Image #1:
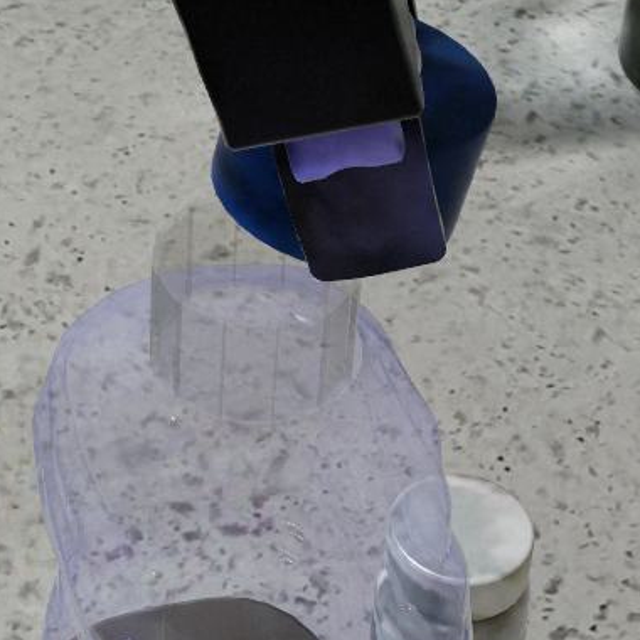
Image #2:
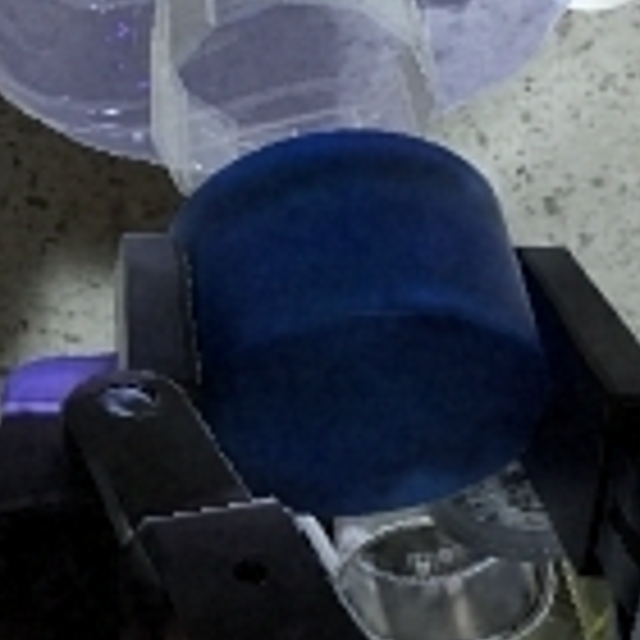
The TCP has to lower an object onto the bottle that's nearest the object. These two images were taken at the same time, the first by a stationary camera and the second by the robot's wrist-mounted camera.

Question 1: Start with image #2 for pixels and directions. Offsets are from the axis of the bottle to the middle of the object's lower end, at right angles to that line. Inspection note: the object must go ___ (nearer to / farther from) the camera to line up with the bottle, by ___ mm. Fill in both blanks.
Nearer to, 13 mm
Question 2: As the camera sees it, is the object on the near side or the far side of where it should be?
the far side
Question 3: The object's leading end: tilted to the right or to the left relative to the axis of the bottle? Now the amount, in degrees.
1° left
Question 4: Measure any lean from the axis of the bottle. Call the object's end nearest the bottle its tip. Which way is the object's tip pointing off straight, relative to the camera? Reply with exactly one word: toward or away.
toward
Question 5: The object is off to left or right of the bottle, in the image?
Right
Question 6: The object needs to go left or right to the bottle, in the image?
Left
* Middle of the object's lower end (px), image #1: (331, 198)
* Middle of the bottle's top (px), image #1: (257, 256)
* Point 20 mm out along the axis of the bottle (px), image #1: (263, 162)
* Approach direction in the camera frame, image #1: [-0.02, 0.76, 0.65]
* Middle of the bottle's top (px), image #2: (295, 119)
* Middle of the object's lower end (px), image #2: (331, 242)
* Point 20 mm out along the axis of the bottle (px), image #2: (310, 221)
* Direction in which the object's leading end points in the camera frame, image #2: [-0.05, -0.74, 0.67]
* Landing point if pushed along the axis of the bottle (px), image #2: (324, 197)
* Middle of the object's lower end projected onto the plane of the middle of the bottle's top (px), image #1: (327, 240)
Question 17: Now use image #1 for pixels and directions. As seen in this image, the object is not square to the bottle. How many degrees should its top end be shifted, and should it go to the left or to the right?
11 degrees, to the left
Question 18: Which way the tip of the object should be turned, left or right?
It should be turned to the right.
